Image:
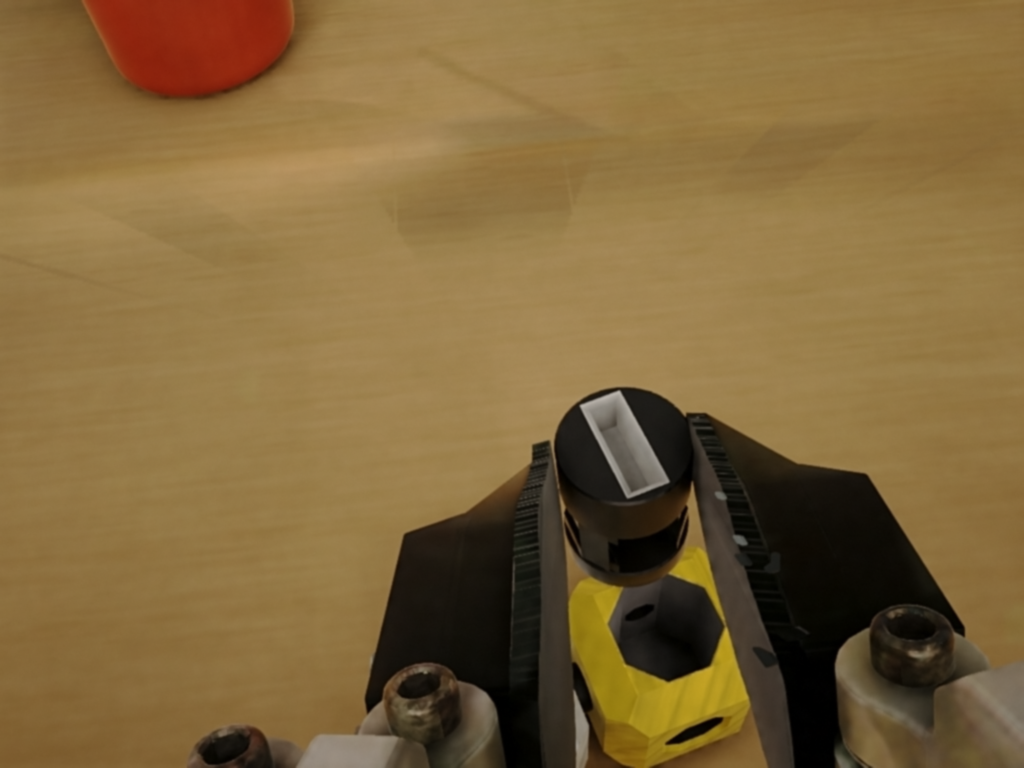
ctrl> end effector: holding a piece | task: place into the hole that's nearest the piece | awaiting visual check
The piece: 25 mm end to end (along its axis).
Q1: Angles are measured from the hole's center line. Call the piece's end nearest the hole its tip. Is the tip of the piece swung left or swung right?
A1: It's swung right.
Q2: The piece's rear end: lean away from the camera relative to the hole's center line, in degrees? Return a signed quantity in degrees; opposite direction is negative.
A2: -1
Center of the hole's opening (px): (666, 624)
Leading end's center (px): (626, 537)
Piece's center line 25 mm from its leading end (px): (623, 444)
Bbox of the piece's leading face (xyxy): [568, 486, 685, 591]
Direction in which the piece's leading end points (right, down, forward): [0.10, 0.57, 0.81]
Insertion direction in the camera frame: [0.05, 0.58, 0.81]
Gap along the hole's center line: 30.4 mm
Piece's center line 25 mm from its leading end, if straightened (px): (634, 443)
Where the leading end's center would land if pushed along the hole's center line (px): (619, 621)
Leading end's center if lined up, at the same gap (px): (681, 539)
